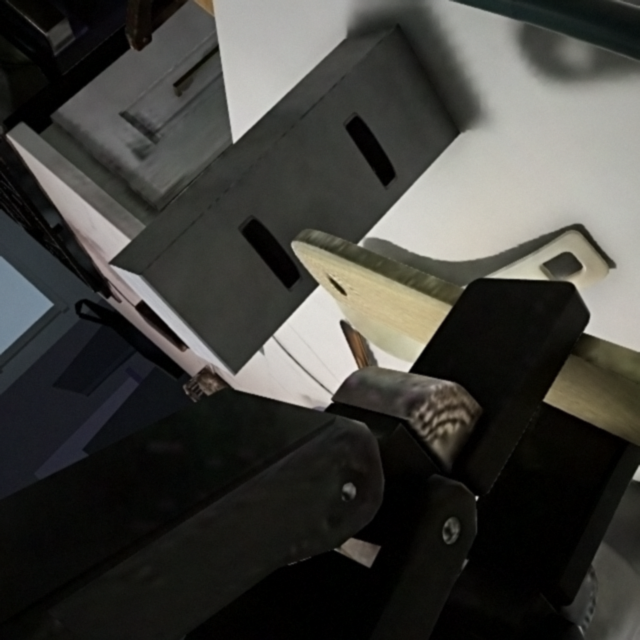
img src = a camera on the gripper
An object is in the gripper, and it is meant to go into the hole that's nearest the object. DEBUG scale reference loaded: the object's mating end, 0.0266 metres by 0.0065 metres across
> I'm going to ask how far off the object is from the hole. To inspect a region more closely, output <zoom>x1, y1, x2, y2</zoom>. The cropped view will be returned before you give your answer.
<zoom>160, 50, 530, 420</zoom>
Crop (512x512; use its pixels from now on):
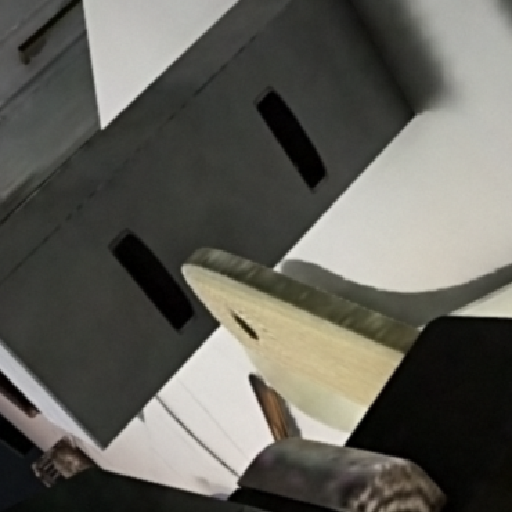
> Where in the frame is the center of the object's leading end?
(208, 290)
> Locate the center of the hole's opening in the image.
(156, 281)
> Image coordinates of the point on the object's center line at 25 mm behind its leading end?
(263, 312)
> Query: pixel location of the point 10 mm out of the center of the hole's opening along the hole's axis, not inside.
(175, 285)
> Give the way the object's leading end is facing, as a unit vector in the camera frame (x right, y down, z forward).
[-0.44, -0.25, 0.86]
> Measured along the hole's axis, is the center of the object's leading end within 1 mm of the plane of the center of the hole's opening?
No
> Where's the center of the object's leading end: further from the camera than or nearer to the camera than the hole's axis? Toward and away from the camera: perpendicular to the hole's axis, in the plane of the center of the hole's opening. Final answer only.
Nearer
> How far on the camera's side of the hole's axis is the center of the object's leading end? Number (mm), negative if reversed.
3
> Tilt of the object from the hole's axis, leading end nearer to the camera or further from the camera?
Further
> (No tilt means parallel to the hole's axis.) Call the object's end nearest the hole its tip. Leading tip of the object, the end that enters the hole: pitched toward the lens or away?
Away
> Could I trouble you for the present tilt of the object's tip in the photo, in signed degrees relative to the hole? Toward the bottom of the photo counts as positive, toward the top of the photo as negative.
-5°
